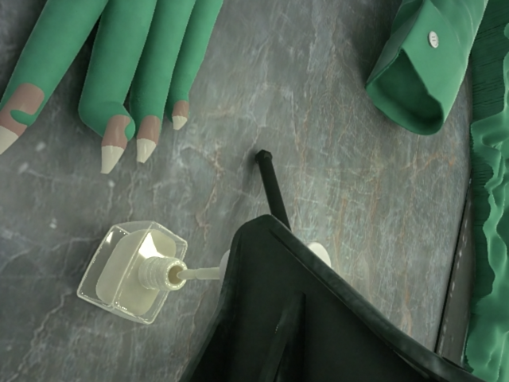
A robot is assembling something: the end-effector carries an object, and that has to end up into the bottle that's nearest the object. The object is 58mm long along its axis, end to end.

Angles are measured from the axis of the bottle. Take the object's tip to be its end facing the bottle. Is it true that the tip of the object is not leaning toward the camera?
No

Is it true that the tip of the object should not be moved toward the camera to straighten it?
Yes

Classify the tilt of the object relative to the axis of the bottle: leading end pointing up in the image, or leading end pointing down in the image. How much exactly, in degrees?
Down, 5°

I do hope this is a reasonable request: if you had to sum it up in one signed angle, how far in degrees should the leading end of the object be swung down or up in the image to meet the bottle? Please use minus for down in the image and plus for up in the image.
+5°
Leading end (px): [179, 274]
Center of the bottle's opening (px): [176, 275]
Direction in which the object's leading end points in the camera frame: [-0.76, 0.13, 0.64]
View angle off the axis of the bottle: 38°
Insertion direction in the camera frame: [-0.72, 0.06, 0.69]
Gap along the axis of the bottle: 2.3 mm
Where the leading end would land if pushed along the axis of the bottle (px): [175, 274]
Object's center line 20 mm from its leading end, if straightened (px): [217, 278]
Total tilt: 6°
